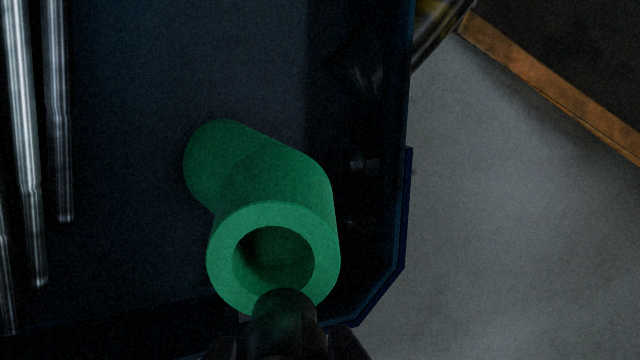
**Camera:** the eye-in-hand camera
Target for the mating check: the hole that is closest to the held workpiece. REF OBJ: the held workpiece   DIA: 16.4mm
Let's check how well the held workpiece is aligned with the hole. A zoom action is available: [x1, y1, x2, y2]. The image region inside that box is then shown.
[220, 170, 410, 360]
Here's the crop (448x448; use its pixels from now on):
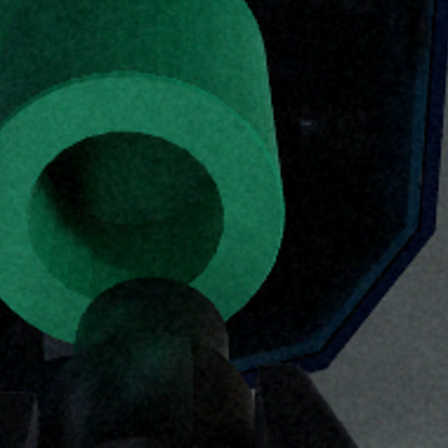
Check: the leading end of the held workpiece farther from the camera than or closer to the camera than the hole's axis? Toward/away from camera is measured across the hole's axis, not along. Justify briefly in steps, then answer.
Leading end at (151, 339), hole at (125, 219)
Gap along the axis ≈ 15.4 mm
Pushed straight in, it lands at (154, 243)
Its miss has a component of 22.9 px farther from the camera
Scale that way ≈ 9.59 px/mm
Offset = 22.9 / 9.59 = 2.4 mm
=> Farther
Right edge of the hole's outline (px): (224, 223)
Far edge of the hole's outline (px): (122, 304)
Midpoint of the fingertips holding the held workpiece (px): (146, 444)
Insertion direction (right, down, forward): [-0.03, -0.38, 0.92]
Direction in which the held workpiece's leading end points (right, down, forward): [-0.03, -0.37, 0.93]
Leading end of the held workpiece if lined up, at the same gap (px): (119, 313)
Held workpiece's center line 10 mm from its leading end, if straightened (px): (149, 413)
